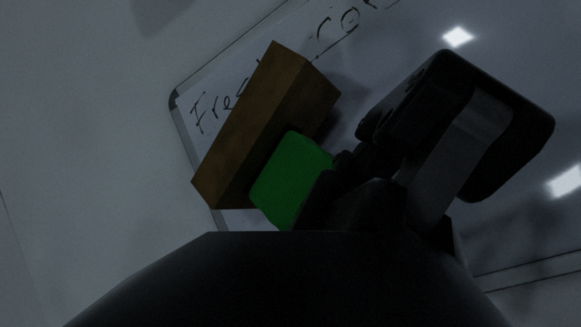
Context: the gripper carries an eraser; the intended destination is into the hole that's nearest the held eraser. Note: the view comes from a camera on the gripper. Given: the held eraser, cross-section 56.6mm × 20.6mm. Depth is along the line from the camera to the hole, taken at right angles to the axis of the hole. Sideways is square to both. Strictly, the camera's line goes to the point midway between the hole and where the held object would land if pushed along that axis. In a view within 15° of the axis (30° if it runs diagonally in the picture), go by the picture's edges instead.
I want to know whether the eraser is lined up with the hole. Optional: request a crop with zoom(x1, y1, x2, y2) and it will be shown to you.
zoom(230, 80, 350, 200)
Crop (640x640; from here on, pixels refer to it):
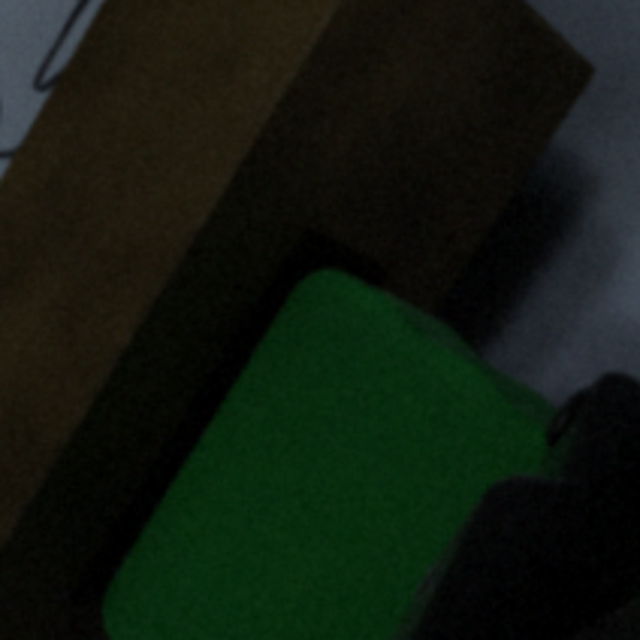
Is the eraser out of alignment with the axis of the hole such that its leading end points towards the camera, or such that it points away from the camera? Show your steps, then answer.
Leading end at [245, 451]
30 mm back along its center line: [395, 590]
If it were straight, that would be at [400, 594]
The difference has a component of 6.5 px towards the camera
At about 3.36 px/mm, that's 6.5 / 3.36 = 1.9 mm
Its rear end leans asin(1.9 / 30) = 4° that way, so its leading end points away from the camera
Answer: away
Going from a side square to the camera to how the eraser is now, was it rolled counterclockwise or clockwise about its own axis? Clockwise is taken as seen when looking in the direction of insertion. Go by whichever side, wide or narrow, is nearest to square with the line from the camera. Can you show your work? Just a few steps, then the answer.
Across its leading end, its midline runs from [146, 606] to [349, 285]
Square to the camera, that would run from [111, 595] to [376, 307]
So it's rolled about 17° counterclockwise
Answer: counterclockwise
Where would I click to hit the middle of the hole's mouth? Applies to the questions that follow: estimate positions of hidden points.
[232, 433]
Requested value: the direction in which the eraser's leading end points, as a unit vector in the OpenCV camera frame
[-0.63, -0.55, 0.55]
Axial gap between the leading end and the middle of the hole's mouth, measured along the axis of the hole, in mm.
3.2 mm
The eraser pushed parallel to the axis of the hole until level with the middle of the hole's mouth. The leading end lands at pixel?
[229, 436]
